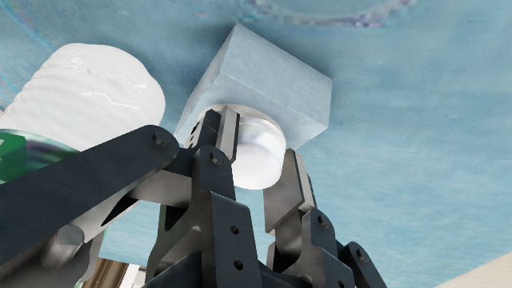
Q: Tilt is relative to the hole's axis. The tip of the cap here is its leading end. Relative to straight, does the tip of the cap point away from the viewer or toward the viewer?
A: away

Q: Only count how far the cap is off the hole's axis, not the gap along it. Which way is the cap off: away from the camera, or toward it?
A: toward

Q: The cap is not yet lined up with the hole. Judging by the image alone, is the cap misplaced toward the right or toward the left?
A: Toward the right

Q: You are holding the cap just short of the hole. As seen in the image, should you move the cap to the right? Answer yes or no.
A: No
